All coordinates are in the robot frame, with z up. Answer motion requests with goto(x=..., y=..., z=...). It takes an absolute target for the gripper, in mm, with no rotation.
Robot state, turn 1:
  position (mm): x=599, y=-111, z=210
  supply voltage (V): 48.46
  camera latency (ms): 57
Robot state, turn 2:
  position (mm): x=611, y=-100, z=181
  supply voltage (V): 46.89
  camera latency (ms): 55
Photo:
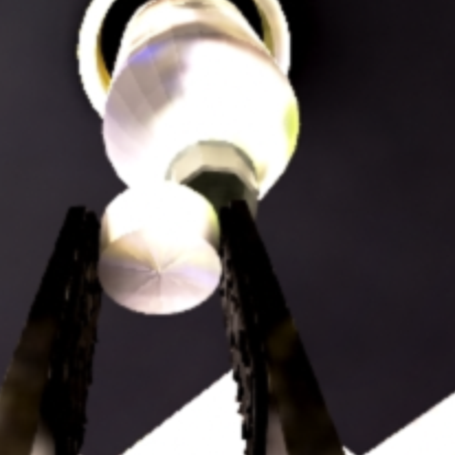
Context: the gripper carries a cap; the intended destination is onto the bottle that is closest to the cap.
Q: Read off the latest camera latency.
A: 55 ms
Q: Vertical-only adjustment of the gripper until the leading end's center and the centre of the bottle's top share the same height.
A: goto(x=611, y=-100, z=175)
